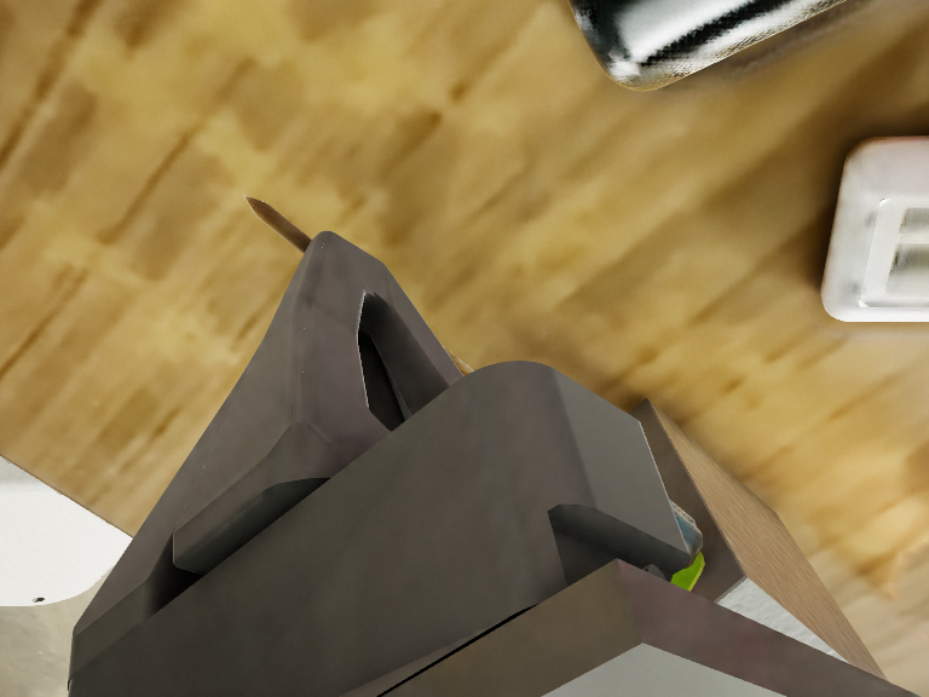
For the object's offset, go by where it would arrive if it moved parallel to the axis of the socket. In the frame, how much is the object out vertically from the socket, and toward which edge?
6.7 mm, toward the top edge

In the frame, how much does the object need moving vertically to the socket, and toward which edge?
6.7 mm, toward the bottom edge

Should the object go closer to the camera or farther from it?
Farther

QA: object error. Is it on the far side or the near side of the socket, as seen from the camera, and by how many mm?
Near side, 1.0 mm

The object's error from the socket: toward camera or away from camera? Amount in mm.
Toward camera, 1.0 mm.

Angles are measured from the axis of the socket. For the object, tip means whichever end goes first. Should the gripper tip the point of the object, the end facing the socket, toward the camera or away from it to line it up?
Toward the camera

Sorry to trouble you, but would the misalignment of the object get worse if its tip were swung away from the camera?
Yes
